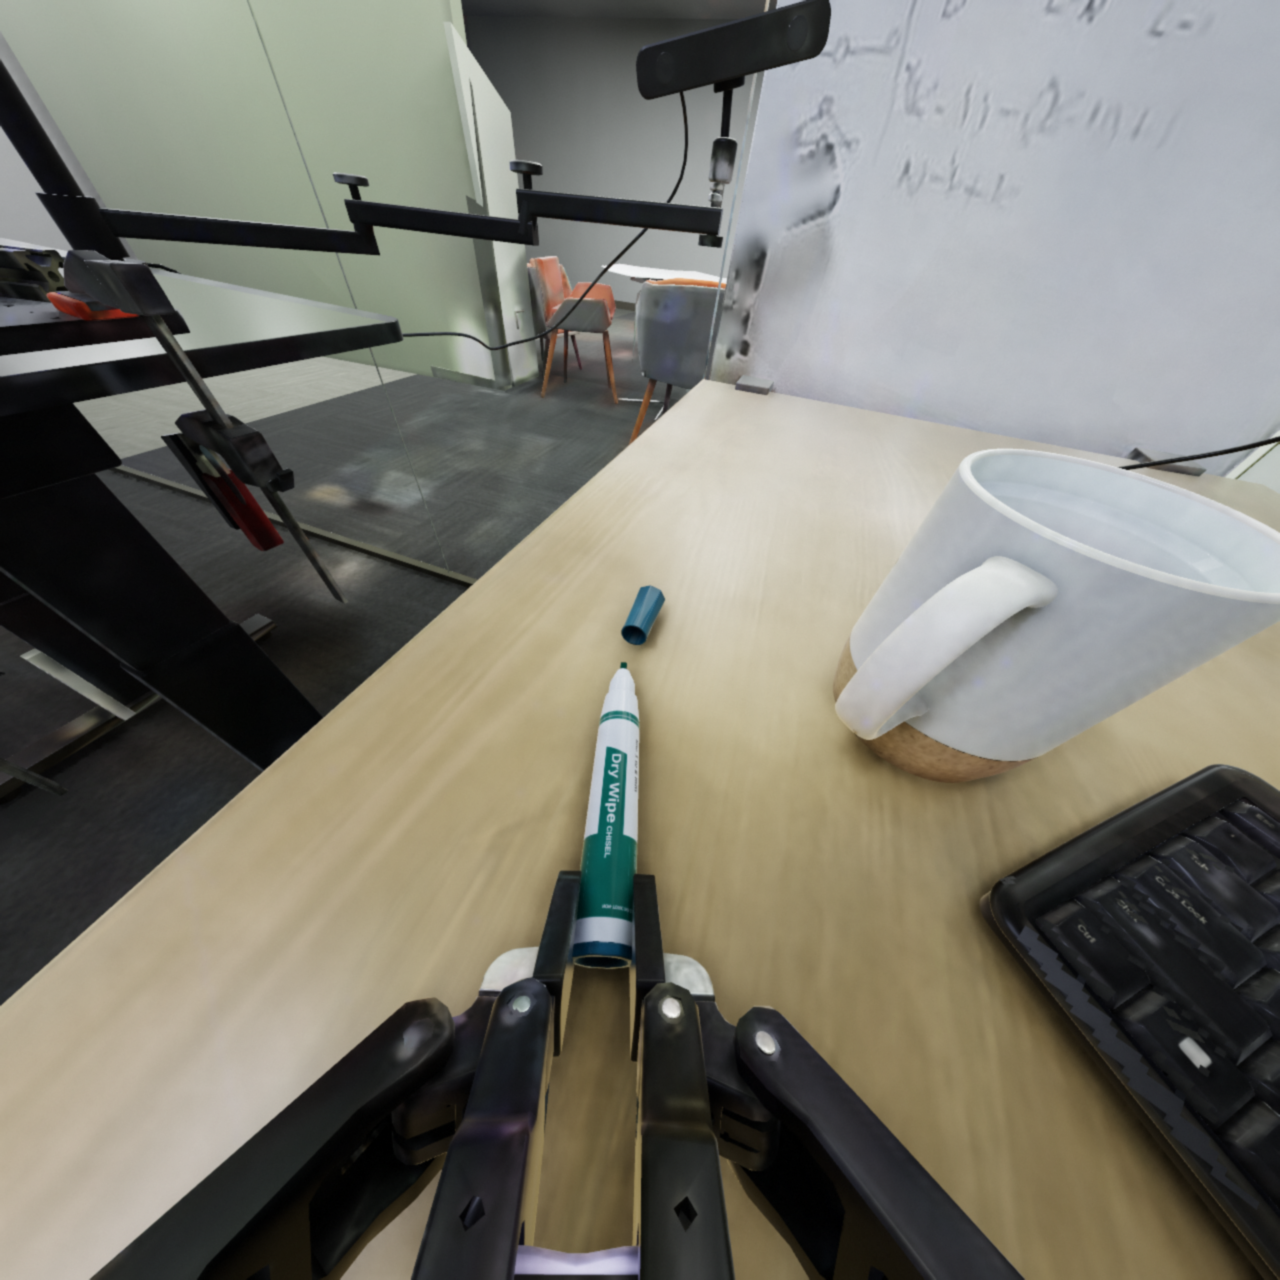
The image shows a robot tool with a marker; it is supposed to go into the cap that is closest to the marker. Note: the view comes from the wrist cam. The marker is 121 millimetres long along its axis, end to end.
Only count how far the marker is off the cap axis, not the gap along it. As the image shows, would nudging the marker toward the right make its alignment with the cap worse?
Yes

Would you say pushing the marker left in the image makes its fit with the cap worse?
No

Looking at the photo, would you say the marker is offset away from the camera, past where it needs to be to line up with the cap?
Yes

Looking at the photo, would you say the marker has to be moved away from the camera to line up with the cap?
No

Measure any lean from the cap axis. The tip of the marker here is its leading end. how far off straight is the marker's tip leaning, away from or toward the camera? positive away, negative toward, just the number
+7°

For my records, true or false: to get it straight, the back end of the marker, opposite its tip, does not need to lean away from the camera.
False

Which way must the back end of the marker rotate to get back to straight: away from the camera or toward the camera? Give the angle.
Away from the camera, 7°

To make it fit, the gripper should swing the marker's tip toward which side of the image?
Right
